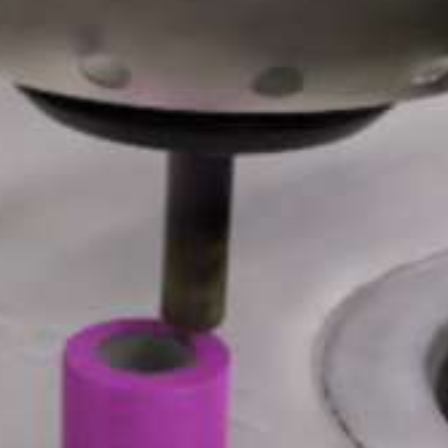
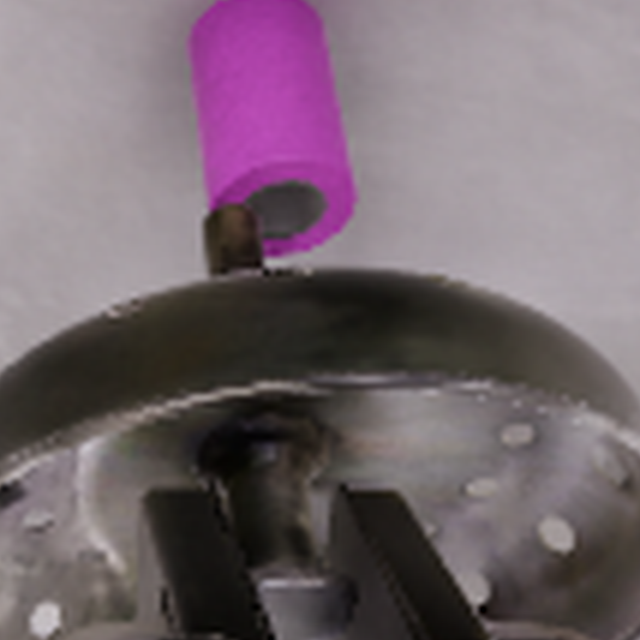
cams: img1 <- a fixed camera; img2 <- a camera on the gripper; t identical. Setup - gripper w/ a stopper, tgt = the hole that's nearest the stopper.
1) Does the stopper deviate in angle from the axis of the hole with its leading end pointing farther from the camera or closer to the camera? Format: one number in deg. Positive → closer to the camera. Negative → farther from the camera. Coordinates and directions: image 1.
0
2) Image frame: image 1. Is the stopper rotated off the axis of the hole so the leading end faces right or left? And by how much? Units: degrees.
1° left
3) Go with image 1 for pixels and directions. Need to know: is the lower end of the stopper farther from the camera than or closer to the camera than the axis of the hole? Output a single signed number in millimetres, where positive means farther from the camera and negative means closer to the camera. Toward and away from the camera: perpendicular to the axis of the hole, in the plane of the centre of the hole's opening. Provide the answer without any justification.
4.6
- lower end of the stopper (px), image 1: (191, 325)
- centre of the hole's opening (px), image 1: (147, 352)
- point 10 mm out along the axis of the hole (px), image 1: (149, 260)
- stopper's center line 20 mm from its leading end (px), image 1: (201, 141)
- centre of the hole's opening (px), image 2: (283, 210)
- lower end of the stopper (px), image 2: (229, 217)
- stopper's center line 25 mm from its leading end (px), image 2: (253, 394)
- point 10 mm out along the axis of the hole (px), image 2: (293, 278)
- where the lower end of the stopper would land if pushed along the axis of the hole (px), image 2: (228, 210)
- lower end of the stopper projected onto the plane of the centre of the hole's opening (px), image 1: (191, 335)
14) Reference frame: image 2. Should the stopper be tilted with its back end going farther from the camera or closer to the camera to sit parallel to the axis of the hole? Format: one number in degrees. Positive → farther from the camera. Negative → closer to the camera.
1
